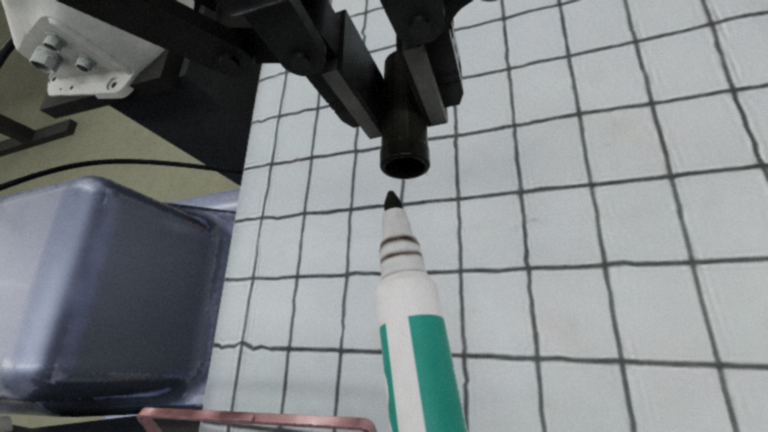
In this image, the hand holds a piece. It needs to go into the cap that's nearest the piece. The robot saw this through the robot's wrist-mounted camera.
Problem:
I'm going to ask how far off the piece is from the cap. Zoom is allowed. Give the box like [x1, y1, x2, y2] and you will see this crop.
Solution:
[290, 90, 490, 290]
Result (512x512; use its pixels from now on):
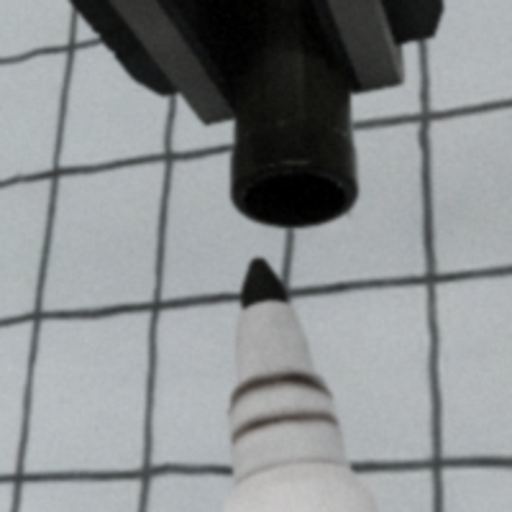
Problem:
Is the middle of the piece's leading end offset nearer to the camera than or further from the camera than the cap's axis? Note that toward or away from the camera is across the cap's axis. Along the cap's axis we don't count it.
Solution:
nearer
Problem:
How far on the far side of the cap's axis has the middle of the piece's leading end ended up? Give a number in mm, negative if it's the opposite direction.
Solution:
-3.0
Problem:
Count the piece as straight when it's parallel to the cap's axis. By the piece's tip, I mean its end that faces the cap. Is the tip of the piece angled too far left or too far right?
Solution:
Too far left
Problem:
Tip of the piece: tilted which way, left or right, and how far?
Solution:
8° to the left
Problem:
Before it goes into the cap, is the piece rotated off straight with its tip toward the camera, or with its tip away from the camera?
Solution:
It's rotated with its tip away from the camera.
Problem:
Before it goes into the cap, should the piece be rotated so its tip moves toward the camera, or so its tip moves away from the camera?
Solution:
It should be rotated so its tip moves toward the camera.
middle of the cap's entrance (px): [294, 200]
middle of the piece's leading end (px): [257, 260]
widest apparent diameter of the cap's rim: 102 px
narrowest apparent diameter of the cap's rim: 51 px
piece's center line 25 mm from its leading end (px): [288, 452]
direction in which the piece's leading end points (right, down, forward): [-0.12, -0.84, 0.53]
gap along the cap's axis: 9.8 mm
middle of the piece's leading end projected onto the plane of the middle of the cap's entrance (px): [257, 188]
